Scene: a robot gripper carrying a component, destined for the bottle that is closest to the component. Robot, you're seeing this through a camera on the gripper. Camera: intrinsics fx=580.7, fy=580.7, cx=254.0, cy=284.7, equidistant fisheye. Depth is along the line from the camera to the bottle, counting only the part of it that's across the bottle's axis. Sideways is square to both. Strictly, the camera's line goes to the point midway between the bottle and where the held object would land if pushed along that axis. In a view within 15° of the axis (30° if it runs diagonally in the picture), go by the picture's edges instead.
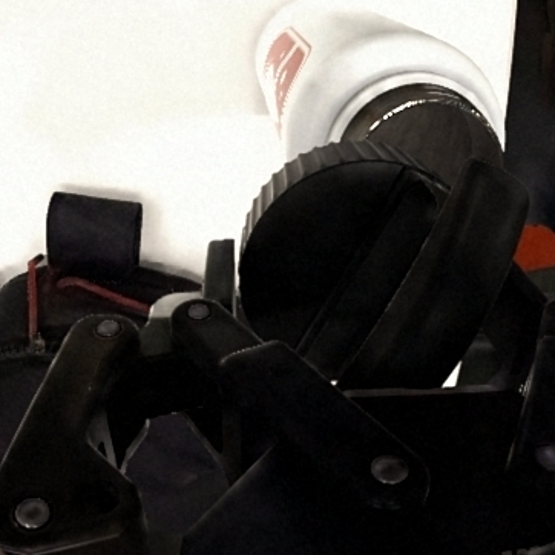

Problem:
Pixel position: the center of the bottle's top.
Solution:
(429,179)
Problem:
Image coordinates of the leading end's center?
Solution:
(352,247)
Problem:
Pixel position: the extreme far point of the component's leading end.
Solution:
(402,324)
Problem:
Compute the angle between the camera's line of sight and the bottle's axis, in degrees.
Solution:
30°
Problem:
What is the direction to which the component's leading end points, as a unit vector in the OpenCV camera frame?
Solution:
[-0.02, -0.48, 0.88]
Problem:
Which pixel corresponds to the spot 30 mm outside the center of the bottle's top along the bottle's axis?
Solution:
(460,218)
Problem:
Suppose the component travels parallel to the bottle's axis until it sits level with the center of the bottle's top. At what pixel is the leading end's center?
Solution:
(338,214)
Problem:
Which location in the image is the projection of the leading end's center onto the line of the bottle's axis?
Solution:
(452,208)
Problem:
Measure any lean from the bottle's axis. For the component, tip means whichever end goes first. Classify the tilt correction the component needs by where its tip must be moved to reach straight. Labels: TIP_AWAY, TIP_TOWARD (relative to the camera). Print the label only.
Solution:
TIP_TOWARD
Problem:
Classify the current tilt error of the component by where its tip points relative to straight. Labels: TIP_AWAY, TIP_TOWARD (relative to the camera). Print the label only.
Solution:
TIP_AWAY
